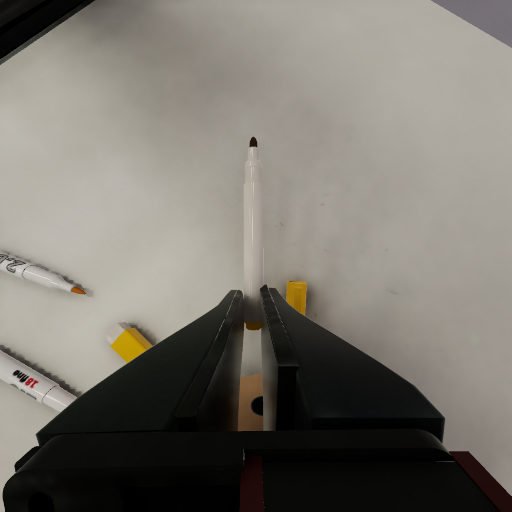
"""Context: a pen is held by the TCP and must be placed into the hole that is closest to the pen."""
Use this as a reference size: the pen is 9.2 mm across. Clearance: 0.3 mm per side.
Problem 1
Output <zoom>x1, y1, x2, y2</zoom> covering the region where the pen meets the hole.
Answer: <zoom>150, 250, 390, 490</zoom>
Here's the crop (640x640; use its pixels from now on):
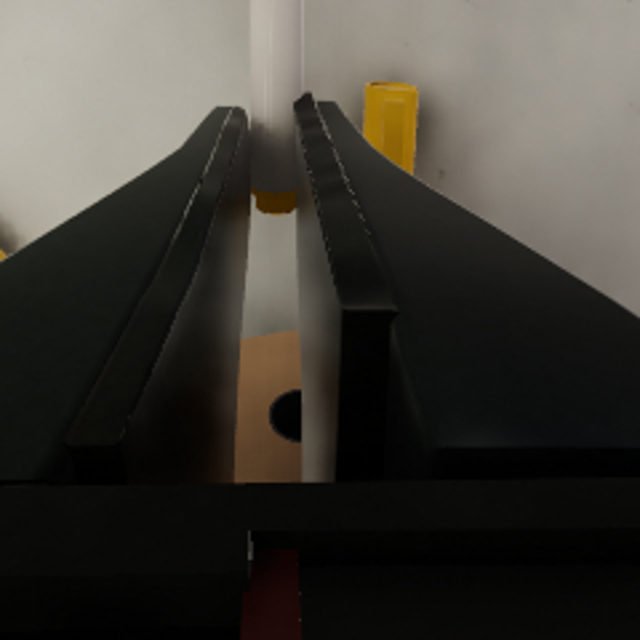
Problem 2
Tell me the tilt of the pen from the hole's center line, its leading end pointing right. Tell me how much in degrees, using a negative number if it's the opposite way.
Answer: -1
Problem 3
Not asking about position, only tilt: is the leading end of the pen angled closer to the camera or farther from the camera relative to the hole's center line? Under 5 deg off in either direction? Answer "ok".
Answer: closer
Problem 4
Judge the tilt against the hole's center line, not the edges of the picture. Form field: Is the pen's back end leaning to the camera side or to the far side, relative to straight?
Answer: The back end leans 11° to the far side.
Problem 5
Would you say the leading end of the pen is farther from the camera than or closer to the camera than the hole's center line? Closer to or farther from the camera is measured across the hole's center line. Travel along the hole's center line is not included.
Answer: farther
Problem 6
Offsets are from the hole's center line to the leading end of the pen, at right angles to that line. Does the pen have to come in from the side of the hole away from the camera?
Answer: Yes
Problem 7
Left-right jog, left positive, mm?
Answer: -3.6 mm
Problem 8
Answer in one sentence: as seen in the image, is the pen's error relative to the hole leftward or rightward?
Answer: Its error is leftward.
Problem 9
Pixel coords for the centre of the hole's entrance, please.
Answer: (300, 414)
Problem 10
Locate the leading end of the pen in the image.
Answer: (276, 209)
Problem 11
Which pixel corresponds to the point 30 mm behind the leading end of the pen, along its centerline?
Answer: (276, 36)
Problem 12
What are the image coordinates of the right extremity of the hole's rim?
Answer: (328, 414)
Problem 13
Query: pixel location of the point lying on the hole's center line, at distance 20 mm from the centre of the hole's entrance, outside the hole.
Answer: (299, 314)
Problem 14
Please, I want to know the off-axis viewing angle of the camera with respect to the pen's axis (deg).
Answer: 71 deg
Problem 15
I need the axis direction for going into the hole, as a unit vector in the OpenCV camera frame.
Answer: [0.01, 0.98, 0.22]
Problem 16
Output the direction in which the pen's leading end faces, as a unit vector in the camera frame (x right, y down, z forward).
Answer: [0.00, 1.00, 0.03]
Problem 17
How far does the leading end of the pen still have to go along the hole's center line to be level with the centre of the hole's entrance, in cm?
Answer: 3.46 cm
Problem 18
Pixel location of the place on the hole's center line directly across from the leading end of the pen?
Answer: (298, 235)
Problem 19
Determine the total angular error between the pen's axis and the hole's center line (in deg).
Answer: 11 deg
